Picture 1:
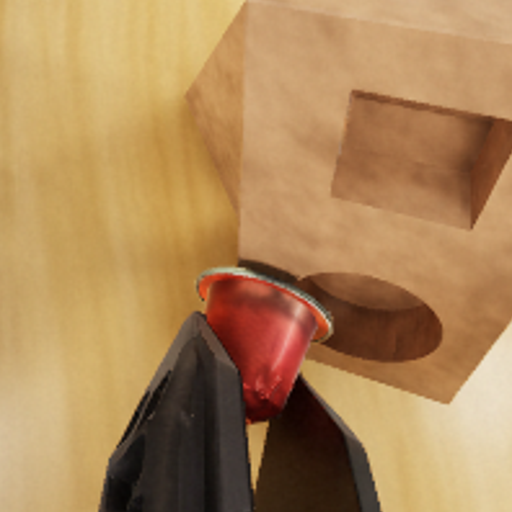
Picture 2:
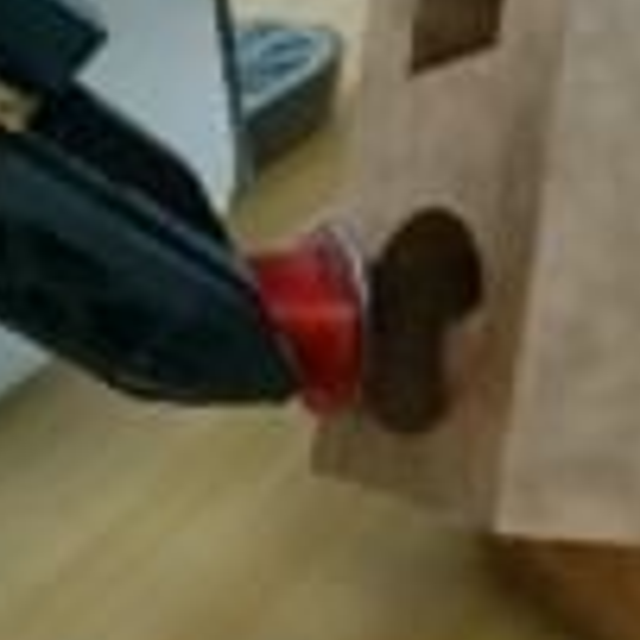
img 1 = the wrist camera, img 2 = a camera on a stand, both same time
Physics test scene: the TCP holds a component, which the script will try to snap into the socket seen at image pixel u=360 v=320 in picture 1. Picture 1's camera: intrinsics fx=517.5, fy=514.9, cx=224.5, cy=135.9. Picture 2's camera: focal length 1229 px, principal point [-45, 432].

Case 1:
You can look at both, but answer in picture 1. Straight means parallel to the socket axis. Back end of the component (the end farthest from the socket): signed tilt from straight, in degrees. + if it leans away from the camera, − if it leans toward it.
7°

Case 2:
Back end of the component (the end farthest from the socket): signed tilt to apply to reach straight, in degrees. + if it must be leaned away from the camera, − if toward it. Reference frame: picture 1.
-7°
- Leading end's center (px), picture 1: [262, 304]
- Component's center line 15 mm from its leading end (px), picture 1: [245, 360]
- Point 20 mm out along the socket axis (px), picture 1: [347, 397]
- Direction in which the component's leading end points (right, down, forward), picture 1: [0.33, -0.72, 0.61]
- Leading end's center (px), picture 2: [328, 320]
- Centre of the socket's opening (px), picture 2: [414, 323]
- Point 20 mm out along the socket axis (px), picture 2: [301, 312]
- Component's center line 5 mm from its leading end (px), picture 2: [302, 320]
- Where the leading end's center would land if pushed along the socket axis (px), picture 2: [347, 321]
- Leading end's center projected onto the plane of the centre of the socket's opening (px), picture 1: [266, 292]
